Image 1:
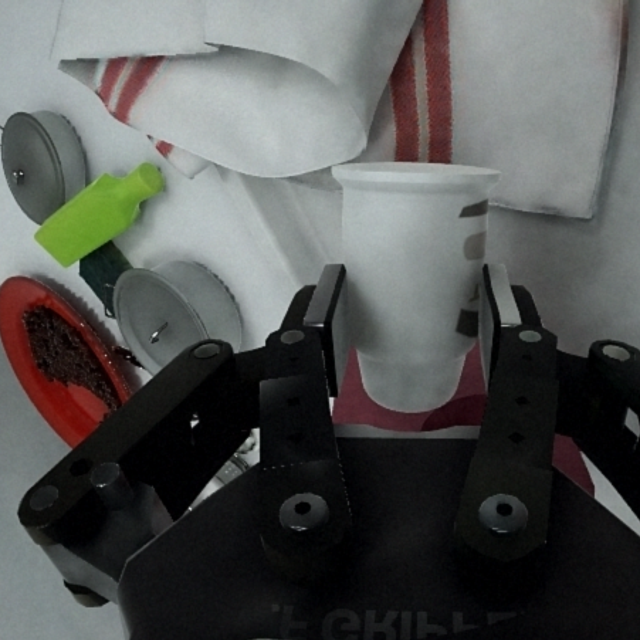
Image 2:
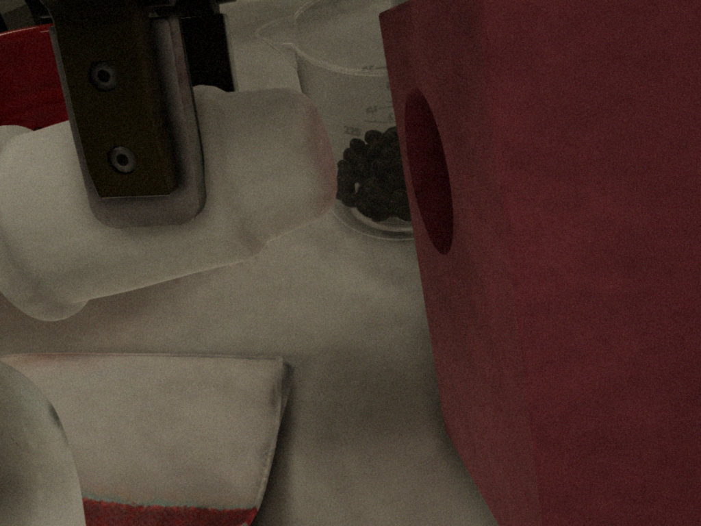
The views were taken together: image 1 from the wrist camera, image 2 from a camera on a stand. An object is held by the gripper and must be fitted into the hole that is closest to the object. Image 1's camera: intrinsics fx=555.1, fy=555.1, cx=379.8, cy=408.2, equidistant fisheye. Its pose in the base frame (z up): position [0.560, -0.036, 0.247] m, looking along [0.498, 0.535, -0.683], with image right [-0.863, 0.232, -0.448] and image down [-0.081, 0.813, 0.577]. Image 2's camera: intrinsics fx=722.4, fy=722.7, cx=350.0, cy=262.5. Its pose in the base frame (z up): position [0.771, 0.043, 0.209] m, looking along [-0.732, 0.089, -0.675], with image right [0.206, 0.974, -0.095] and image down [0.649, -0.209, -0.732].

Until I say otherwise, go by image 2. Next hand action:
Tilt the object's rear end 3° toward the top of the picture and 14° to the near side, pivoting on its leading end. Move the object 10 mm toward the bottom of the picture and 22 mm to the far side. Then guide it straight in.
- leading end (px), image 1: (409, 397)
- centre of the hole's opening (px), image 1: (477, 426)
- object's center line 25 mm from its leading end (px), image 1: (412, 322)
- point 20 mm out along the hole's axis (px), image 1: (469, 379)
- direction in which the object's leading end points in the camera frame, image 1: [-0.01, 0.88, 0.48]
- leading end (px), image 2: (325, 147)
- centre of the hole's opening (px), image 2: (427, 172)
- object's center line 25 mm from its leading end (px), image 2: (217, 176)
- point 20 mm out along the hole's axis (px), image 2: (349, 188)
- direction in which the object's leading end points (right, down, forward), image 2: [0.96, -0.22, -0.16]
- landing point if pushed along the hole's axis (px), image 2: (440, 125)
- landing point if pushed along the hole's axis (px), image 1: (425, 460)
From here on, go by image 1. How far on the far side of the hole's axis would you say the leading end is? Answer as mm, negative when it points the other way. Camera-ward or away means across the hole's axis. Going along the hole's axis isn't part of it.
-13
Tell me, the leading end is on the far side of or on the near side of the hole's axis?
near side
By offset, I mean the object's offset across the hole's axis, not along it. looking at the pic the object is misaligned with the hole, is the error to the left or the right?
to the left
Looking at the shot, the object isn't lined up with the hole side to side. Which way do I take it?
Right
